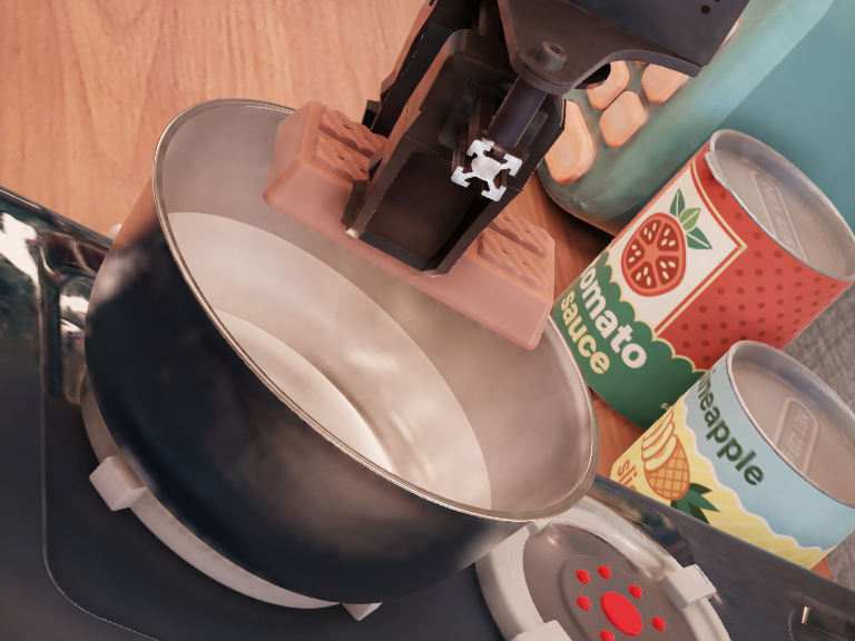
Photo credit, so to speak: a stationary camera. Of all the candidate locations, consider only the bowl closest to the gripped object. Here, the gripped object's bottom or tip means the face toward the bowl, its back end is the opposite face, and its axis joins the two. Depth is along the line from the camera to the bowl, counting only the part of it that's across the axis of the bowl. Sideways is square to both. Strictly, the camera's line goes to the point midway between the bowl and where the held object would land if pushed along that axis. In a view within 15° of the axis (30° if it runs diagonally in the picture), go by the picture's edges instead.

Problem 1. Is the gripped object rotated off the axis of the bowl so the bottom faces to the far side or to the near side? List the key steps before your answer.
Bottom at (404, 236)
10 mm back along its center line: (429, 203)
If it were straight, that would be at (432, 205)
The difference has a component of 0.6 px to the near side
At about 1.98 px/mm, that's 0.6 / 1.98 = 0.3 mm
Its back end leans asin(0.3 / 10) = 2° that way, so its bottom points to the far side
Answer: far side

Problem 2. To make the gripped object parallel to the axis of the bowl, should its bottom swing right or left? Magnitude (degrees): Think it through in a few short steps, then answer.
Bottom at (404, 236)
10 mm back along its center line: (429, 203)
If it were straight, that would be at (432, 205)
The difference has a component of 3.7 px left
At about 4.66 px/mm, that's 3.7 / 4.66 = 0.8 mm
Its back end leans asin(0.8 / 10) = 5° that way, so its bottom points right
Answer: 5° left

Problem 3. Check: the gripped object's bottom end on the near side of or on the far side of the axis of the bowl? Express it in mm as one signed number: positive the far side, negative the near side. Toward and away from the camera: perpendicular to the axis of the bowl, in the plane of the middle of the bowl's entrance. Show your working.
Bottom at (404, 236), bowl at (387, 299)
Gap along the axis ≈ 5.5 mm
Pushed straight in, it lands at (389, 253)
Its miss has a component of 35.8 px to the far side
Scale that way ≈ 2.13 px/mm
Offset = 35.8 / 2.13 = 16.8 mm
Answer: 16.8

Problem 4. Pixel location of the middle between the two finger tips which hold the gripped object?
(404, 206)

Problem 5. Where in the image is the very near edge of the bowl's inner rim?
(295, 404)

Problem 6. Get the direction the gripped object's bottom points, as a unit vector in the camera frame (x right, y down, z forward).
[-0.53, 0.69, 0.49]

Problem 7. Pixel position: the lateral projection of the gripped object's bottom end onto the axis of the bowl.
(402, 282)

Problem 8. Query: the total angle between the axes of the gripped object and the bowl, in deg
5
